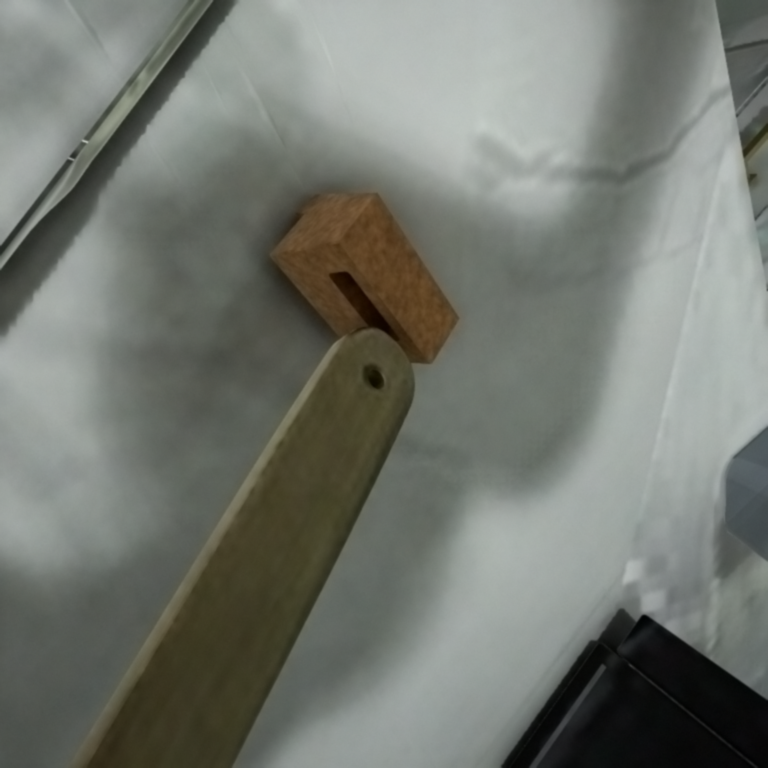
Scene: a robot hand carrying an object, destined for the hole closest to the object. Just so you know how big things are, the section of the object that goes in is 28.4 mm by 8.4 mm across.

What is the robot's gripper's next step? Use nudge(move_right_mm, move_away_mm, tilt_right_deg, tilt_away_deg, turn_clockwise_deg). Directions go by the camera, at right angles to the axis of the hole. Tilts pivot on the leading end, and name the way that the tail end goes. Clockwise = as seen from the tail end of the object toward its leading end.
nudge(-12.7, -1.4, -2, 20, 16)
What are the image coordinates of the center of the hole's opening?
(365,308)
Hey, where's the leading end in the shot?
(388,346)
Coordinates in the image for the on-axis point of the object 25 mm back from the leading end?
(358,399)
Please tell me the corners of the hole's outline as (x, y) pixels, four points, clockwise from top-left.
(326,273), (347,271), (401,341), (380,340)
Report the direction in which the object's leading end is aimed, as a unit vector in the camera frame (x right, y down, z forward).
[0.34, -0.65, 0.68]
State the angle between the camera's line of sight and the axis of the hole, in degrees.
61
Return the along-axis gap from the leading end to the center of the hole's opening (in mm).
5.5
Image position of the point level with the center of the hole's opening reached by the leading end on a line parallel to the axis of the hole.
(396,333)
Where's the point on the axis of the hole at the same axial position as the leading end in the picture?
(356,321)
